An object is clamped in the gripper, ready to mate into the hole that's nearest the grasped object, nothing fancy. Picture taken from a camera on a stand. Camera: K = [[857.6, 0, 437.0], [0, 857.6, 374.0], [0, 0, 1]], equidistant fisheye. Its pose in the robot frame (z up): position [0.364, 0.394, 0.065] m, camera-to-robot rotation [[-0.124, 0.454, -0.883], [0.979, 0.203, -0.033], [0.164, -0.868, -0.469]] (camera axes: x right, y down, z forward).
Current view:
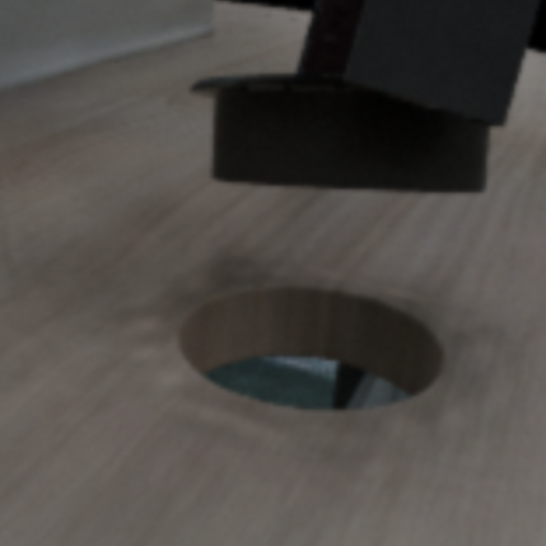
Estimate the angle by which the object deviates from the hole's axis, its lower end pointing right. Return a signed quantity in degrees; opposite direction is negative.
5
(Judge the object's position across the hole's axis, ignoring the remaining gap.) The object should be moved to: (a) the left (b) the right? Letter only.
a
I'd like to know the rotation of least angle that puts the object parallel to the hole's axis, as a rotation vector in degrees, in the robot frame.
[-7, 13, 0]
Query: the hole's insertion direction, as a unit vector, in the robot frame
[0.00, 0.00, -1.00]
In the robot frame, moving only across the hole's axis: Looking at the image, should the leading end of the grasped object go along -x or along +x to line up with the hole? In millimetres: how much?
1 mm +x
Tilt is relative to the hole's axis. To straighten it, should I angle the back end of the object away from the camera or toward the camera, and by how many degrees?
Toward the camera, 14 degrees
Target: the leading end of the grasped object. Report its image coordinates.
x=348, y=183
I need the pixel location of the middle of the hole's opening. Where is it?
x=311, y=338
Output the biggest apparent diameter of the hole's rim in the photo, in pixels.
265
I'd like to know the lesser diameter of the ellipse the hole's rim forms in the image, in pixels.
122
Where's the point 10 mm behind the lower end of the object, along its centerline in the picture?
x=352, y=118
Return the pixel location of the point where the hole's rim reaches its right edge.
x=444, y=353
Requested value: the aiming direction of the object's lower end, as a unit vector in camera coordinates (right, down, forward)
[-0.06, 0.97, 0.25]
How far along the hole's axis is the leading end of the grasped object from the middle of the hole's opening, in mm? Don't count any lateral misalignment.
27 mm
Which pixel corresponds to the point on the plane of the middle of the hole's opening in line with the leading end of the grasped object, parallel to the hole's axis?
x=328, y=339
